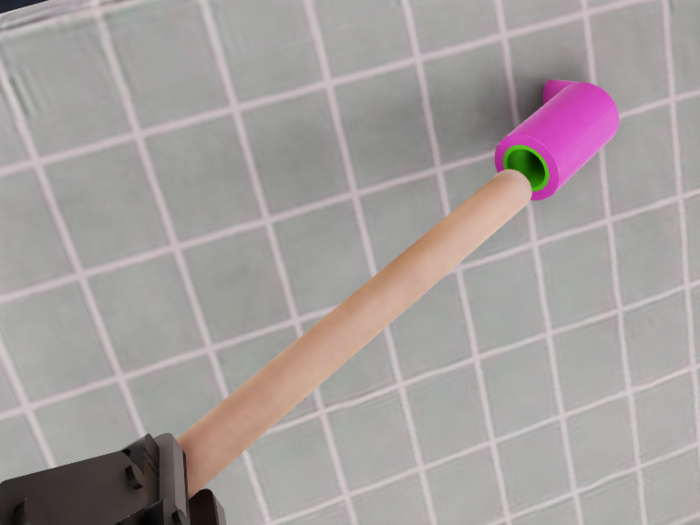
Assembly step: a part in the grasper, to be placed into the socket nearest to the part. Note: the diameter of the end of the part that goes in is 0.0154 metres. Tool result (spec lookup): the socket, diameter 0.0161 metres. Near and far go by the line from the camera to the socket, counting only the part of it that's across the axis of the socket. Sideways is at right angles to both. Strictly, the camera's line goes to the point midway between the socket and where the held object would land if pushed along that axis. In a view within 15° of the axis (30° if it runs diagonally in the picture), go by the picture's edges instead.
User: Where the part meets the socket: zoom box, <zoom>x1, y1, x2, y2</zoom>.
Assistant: <zoom>400, 100, 580, 280</zoom>
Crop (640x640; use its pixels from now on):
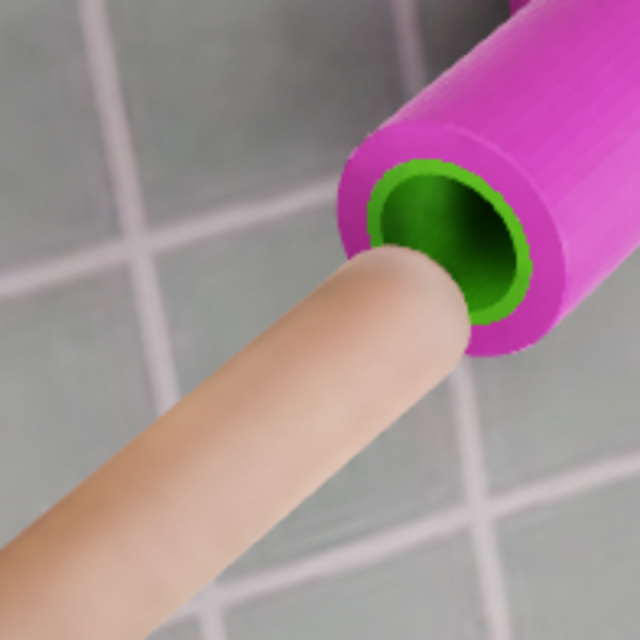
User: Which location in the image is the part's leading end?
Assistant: [424, 295]
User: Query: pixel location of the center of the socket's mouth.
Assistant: [447, 243]
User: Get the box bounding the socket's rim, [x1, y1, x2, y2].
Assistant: [380, 173, 516, 311]
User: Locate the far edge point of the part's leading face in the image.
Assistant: [393, 322]
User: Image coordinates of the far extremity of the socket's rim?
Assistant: [405, 281]
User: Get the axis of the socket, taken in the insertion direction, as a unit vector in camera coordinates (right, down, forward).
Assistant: [0.66, -0.55, 0.51]
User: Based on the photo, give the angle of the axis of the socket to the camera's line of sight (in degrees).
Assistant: 44
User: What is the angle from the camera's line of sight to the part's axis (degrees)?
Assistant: 51
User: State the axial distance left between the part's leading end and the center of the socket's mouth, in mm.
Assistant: 7
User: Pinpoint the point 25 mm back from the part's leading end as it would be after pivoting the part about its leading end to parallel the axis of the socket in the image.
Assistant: [285, 420]
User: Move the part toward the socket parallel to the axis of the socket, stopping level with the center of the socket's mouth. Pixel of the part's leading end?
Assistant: [461, 261]
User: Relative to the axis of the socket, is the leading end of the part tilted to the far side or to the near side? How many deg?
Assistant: 6 degrees to the near side
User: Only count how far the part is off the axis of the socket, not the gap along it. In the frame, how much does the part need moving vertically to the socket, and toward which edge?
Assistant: 2 mm, toward the top edge
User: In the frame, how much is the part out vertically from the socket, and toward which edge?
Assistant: 2 mm, toward the bottom edge
